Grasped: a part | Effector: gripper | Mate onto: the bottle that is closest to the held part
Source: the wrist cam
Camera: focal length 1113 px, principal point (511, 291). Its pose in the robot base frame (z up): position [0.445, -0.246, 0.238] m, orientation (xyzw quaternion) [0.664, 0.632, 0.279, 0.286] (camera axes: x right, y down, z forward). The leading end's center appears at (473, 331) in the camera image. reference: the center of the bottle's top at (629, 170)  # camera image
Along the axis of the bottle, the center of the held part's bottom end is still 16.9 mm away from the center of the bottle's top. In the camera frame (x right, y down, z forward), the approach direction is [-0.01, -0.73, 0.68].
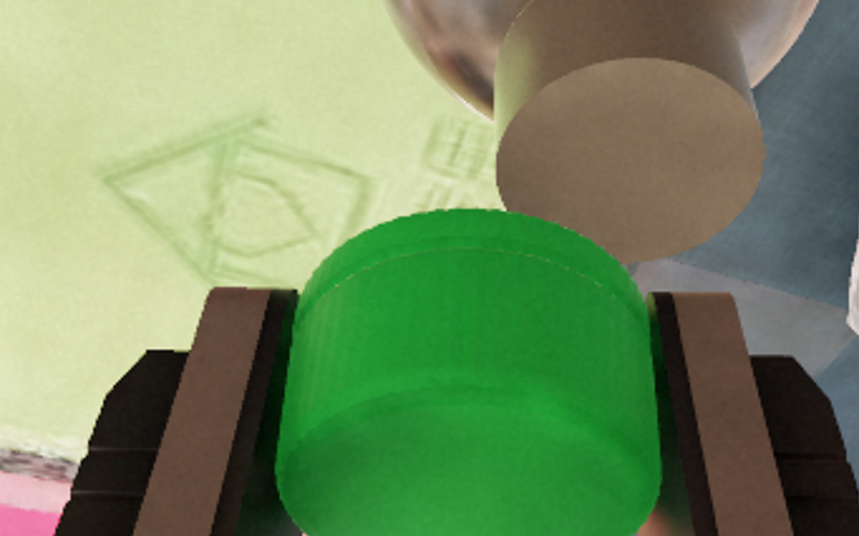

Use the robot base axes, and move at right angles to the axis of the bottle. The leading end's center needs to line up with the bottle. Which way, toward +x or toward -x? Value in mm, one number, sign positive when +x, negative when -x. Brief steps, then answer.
Move to the right ≈ 14.9 mm, along [-0.02, 1.00, 0.00]
Move further from the camera ≈ -2.8 mm, along [1.00, 0.02, 0.00]
x: 14.9 × -0.02 + -2.8 × 1.0 = -3.1 mm
Final answer: -3.1
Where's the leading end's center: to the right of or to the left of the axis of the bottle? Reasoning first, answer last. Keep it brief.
Leading end at (473, 331), bottle at (629, 170)
Gap along the axis ≈ 16.9 mm
Pushed straight on, it lands at (475, 200)
Its miss has a component of 154.6 px to the left
Scale that way ≈ 10.37 px/mm
Offset = 154.6 / 10.37 = 14.9 mm
Final answer: Left
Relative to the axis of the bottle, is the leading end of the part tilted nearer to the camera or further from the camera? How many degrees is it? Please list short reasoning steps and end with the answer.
Leading end at (473, 331)
10 mm back along its center line: (470, 424)
If it were straight, that would be at (471, 424)
The difference has a component of 0.2 px further from the camera
At about 7.36 px/mm, that's 0.2 / 7.36 = 0.0 mm
Its rear end leans asin(0.0 / 10) = 0° that way
Final answer: 0°
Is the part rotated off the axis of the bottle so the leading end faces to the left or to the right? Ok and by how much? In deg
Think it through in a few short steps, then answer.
Leading end at (473, 331)
10 mm back along its center line: (470, 424)
If it were straight, that would be at (471, 424)
The difference has a component of 0.7 px to the left
At about 12.27 px/mm, that's 0.7 / 12.27 = 0.1 mm
Its rear end leans asin(0.1 / 10) = 1° that way, so its leading end points to the right
Final answer: 1° right
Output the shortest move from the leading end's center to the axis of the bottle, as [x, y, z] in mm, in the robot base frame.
[-3.1, 14.9, 0.0]
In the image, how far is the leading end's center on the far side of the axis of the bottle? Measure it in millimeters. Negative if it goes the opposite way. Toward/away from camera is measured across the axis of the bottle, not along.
2.8
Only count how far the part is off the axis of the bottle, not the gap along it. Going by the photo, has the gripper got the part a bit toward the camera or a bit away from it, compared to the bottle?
A bit away from the camera, 2.8 mm.
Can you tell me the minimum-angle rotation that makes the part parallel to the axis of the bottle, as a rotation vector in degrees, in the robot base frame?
[0, 0, 0]
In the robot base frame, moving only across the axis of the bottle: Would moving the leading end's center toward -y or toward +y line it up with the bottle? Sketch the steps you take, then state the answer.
Move to the right ≈ 14.9 mm, along [-0.02, 1.00, 0.00]
Move further from the camera ≈ -2.8 mm, along [1.00, 0.02, 0.00]
y: 14.9 × 1.0 + -2.8 × 0.02 = 14.8 mm
Final answer: +y
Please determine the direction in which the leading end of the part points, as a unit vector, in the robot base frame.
[0.00, 0.01, -1.00]
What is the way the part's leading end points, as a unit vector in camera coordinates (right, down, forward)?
[0.00, -0.73, 0.68]
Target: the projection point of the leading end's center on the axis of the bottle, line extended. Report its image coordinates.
(645, 301)
